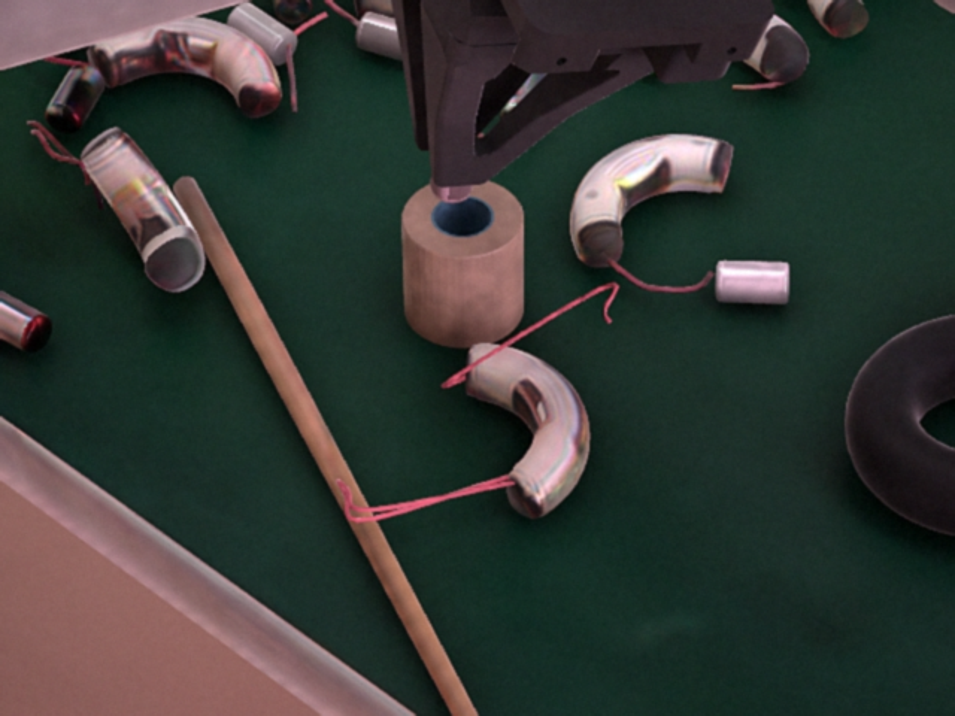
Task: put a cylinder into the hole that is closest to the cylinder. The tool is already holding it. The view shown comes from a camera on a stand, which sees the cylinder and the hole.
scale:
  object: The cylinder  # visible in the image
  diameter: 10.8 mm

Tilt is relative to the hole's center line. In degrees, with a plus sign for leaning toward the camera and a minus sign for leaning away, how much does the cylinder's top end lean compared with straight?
+8°
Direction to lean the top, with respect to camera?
Away from the camera.
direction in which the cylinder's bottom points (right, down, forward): [-0.08, 0.62, 0.78]
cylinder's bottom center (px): [450, 189]
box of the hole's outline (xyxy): [434, 197, 491, 235]
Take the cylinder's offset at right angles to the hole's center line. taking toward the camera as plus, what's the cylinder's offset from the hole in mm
+1.3 mm
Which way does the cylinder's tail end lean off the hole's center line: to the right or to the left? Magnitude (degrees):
right, 5 degrees
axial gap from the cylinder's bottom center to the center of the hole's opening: 10.5 mm
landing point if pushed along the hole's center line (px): [451, 219]
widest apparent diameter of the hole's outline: 57 px
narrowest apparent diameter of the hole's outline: 38 px
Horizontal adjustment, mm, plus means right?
2.9 mm
